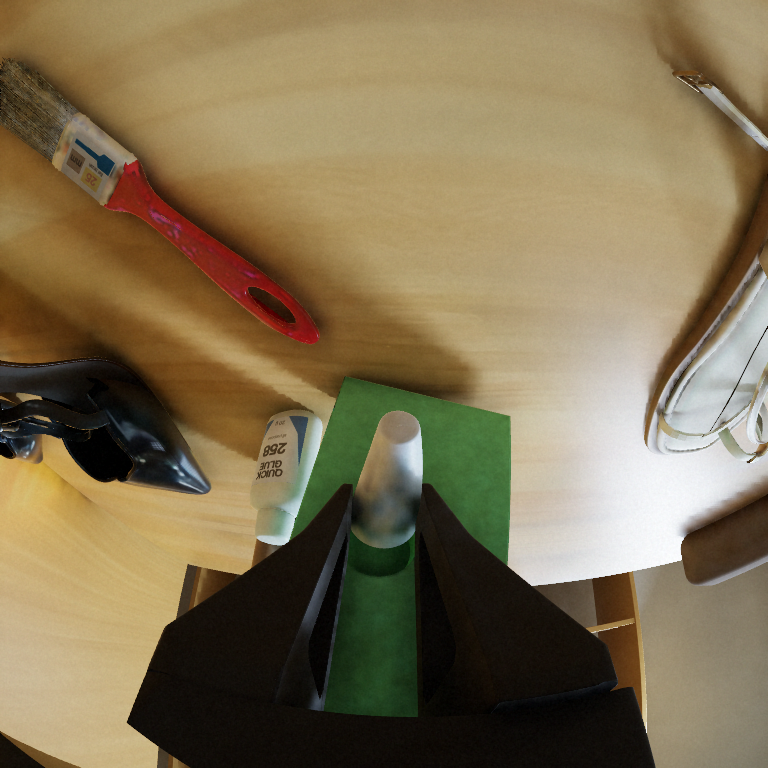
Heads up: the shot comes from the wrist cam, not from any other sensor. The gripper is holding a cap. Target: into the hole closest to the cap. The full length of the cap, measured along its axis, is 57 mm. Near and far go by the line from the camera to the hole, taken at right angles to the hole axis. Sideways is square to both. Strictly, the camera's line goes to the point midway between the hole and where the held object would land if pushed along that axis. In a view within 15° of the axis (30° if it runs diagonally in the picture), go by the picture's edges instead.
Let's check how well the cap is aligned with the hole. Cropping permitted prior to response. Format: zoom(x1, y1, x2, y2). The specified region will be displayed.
zoom(300, 410, 550, 660)
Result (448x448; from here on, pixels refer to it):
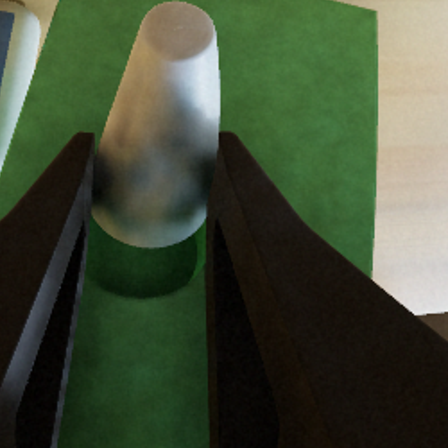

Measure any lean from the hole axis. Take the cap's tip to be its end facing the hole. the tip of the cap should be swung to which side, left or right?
left

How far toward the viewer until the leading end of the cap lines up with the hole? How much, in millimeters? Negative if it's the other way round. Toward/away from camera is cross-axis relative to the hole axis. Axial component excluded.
+4.5

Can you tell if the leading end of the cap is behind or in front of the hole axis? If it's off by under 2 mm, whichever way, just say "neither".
behind
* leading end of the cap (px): [148, 194]
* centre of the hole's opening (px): [139, 231]
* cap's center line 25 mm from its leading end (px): [158, 139]
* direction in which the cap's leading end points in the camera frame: [-0.07, 0.65, 0.76]
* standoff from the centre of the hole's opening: 9.7 mm
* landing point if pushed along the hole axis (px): [141, 210]
